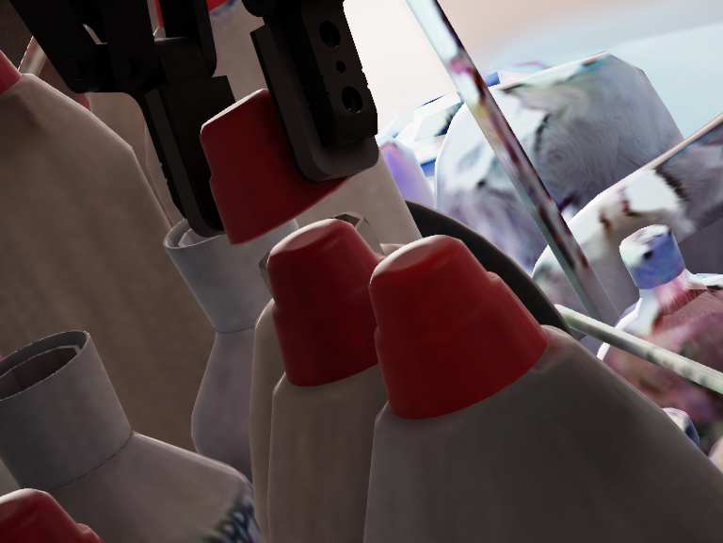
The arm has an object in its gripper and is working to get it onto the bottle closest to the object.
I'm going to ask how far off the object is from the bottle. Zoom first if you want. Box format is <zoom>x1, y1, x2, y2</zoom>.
<zoom>150, 90, 430, 370</zoom>
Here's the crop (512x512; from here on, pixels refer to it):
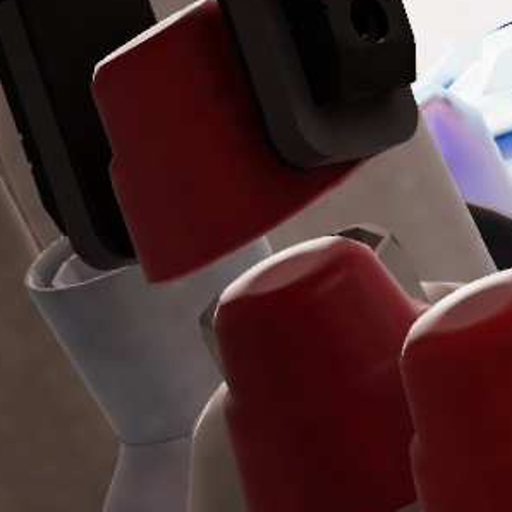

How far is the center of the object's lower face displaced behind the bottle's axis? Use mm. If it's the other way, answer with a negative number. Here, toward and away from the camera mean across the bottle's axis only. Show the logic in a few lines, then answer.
Bottom at (264, 217), bottle at (295, 277)
Gap along the axis ≈ 9.1 mm
Pushed straight on, it lands at (294, 277)
Its miss has a component of 0.5 px toward the viewer
Scale that way ≈ 2.21 px/mm
Offset = 0.5 / 2.21 = 0.2 mm
=> -0.2

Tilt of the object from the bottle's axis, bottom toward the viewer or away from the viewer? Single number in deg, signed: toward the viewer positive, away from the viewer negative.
9

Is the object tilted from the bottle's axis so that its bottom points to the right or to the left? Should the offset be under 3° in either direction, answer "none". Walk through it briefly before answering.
Bottom at (264, 217)
20 mm back along its center line: (184, 86)
If it were straight, that would be at (197, 83)
The difference has a component of 13.2 px to the left
At about 7.76 px/mm, that's 13.2 / 7.76 = 1.7 mm
Its back end leans asin(1.7 / 20) = 5° that way, so its bottom points to the right
=> Right
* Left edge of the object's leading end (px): (149, 288)
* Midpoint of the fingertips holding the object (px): (236, 158)
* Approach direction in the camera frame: [0.42, 0.85, 0.31]
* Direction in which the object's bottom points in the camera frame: [0.52, 0.84, 0.15]
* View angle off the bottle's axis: 73°
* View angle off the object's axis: 83°
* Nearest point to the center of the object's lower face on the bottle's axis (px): (265, 217)
